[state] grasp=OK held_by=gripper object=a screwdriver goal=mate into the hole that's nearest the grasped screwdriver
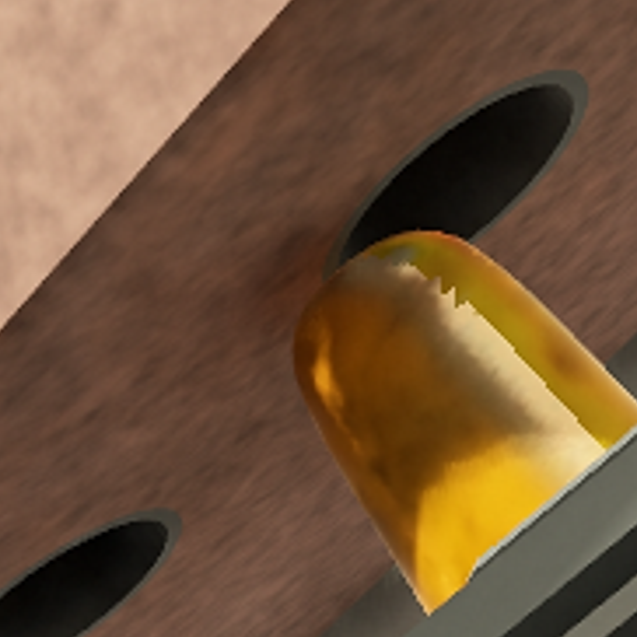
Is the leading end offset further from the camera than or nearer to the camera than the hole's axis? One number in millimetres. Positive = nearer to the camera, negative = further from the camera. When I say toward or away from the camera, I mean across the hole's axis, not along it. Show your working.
Leading end at [348, 269], hole at [456, 191]
Gap along the axis ≈ 1.7 mm
Pushed straight in, it lands at [336, 254]
Its miss has a component of 27.7 px nearer to the camera
Scale that way ≈ 4.01 px/mm
Offset = 27.7 / 4.01 = 6.9 mm
So: +6.9
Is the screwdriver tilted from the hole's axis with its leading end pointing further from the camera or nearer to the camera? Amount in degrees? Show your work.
If it were straight, the screwdriver would be seen about 70° from end-on
It's seen about 79° from end-on
Its rear end leans 79 - 70 = 9° further from the camera, so its leading end points nearer to the camera
So: 9° nearer
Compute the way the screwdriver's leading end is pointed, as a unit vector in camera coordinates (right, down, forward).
[-0.62, -0.77, 0.14]
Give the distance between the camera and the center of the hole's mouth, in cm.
18.6 cm
